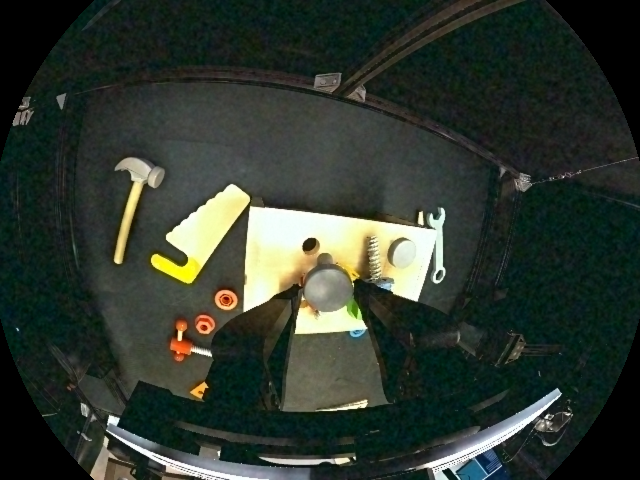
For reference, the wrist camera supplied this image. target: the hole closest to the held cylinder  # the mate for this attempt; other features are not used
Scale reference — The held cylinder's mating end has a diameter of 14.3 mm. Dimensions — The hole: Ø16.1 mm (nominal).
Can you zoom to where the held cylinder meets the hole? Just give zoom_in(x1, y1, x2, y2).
zoom_in(280, 210, 380, 310)
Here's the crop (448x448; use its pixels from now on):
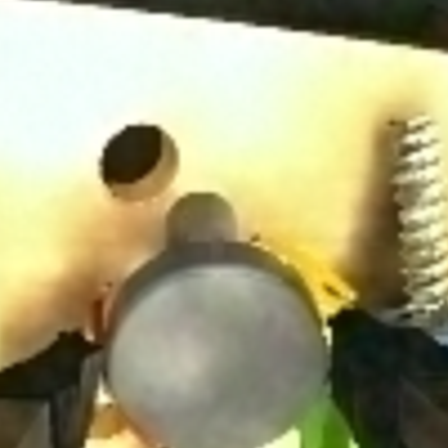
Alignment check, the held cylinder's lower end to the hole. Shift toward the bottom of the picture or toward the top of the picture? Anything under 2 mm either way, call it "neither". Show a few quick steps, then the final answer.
Leading end at (201, 224), hole at (140, 163)
Gap along the axis ≈ 11.3 mm
Pushed straight in, it lands at (183, 205)
Its miss has a component of 46.6 px toward the bottom of the picture
Scale that way ≈ 4.76 px/mm
Offset = 46.6 / 4.76 = 9.8 mm
Answer: Up
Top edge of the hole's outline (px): (139, 123)
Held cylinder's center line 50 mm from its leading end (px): (215, 353)
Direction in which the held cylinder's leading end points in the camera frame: [-0.02, -0.30, 0.96]
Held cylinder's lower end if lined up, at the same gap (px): (156, 180)
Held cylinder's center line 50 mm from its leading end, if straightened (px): (307, 339)
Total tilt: 16°
